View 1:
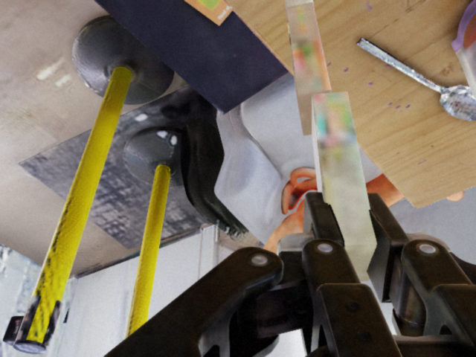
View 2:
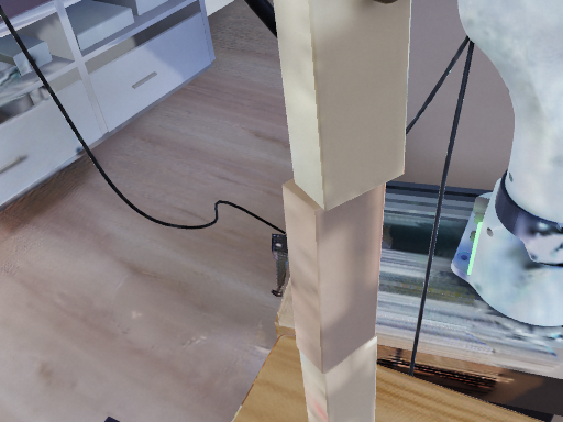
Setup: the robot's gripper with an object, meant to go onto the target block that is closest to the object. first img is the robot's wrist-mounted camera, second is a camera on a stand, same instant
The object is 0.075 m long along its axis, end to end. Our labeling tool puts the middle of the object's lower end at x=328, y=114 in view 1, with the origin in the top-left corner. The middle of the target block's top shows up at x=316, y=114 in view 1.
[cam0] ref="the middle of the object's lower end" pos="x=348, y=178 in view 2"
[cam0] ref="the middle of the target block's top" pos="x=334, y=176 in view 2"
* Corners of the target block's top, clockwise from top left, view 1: x=296, y=95, x=331, y=89, x=335, y=131, x=303, y=136
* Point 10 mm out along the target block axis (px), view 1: x=318, y=129
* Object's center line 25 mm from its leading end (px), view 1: x=335, y=155
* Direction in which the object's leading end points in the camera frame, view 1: [0.03, -0.76, 0.65]
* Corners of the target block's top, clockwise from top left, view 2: x=280, y=183, x=350, y=146, x=388, y=170, x=316, y=211
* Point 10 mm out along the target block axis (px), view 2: x=333, y=146
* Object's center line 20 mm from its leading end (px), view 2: x=347, y=112
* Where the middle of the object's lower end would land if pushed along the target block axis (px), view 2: x=348, y=184
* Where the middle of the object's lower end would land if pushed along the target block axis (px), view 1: x=328, y=111

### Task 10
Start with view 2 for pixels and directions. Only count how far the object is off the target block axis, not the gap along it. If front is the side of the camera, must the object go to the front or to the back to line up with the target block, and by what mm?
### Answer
To the back, 3.6 mm.

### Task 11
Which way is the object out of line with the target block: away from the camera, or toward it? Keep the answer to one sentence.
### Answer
It is out of line toward the camera.

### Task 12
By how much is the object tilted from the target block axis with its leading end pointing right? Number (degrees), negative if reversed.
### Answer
1

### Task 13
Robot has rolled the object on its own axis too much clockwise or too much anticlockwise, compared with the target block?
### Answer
clockwise

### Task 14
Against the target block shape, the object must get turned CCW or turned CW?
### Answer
CCW

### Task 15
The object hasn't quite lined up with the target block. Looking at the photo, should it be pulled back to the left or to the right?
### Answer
It should be pulled back to the left.

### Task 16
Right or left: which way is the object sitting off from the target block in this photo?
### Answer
right

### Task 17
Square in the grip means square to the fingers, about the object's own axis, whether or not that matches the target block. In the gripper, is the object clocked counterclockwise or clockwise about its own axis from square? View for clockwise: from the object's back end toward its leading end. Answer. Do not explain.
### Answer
Counterclockwise
